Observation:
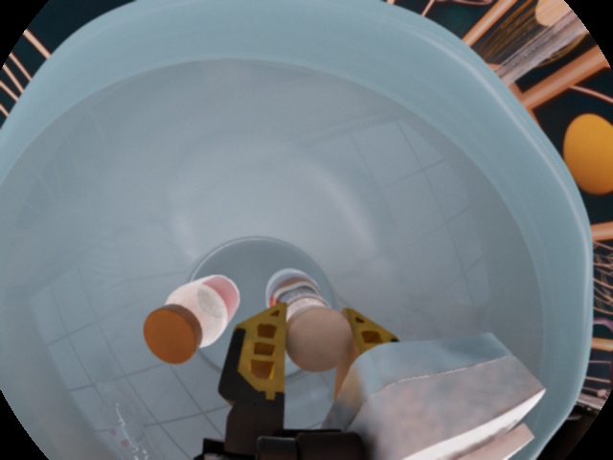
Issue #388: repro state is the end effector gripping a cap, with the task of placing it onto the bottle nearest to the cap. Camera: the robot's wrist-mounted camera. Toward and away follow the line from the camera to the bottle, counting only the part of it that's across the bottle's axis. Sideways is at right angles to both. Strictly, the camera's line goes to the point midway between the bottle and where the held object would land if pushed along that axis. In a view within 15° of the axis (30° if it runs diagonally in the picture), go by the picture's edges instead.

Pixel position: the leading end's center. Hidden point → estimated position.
x=315, y=336

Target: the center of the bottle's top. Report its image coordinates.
x=310, y=327

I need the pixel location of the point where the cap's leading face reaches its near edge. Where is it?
x=299, y=308

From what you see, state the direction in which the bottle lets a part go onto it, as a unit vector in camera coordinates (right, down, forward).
[-0.15, 0.10, 0.98]

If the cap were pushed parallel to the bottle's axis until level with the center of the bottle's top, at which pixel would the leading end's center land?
x=310, y=327

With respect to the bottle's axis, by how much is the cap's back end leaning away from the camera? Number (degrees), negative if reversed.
-7

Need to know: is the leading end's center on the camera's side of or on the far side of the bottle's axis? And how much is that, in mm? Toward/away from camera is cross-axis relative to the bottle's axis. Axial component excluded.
Camera's side, 0.2 mm
